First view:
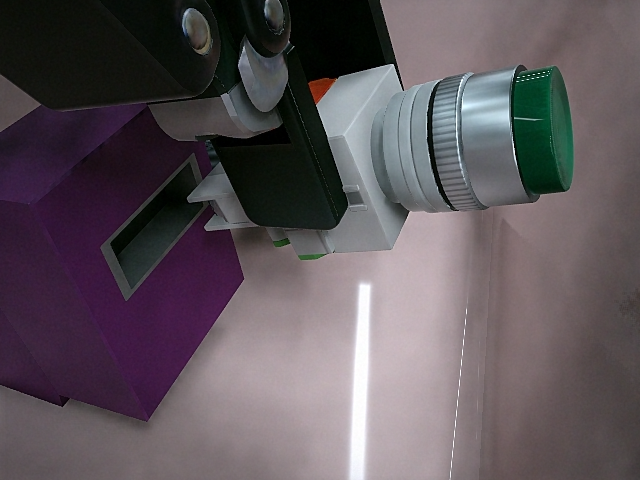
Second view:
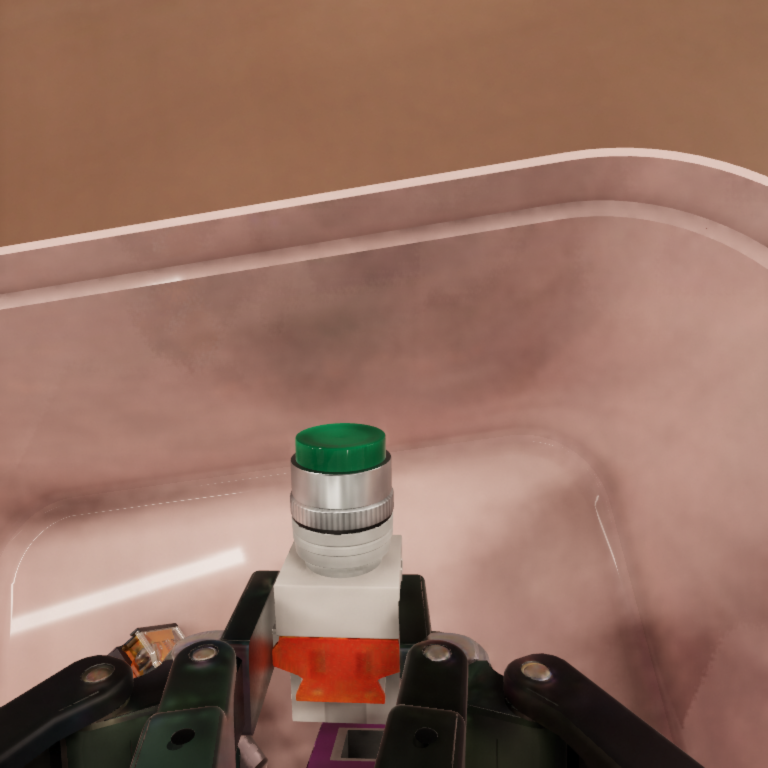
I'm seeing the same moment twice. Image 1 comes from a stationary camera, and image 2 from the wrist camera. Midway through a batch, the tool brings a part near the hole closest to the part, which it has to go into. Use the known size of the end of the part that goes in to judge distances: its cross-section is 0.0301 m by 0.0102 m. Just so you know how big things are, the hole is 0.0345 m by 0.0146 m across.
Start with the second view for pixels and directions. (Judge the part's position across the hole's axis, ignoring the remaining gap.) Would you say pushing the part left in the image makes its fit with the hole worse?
Yes

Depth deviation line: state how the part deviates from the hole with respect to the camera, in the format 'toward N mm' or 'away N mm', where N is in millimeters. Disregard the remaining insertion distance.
toward 2.4 mm

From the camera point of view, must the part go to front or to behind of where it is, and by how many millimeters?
To behind, 2.4 mm

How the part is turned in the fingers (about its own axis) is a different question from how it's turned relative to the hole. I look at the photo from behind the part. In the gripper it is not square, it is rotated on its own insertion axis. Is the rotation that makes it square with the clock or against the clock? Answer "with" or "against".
against

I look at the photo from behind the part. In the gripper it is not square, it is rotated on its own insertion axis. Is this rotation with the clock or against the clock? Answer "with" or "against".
with

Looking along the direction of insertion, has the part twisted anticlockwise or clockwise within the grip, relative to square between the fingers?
clockwise

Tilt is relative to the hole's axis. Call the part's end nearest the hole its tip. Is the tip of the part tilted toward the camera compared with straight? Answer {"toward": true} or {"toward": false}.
{"toward": false}
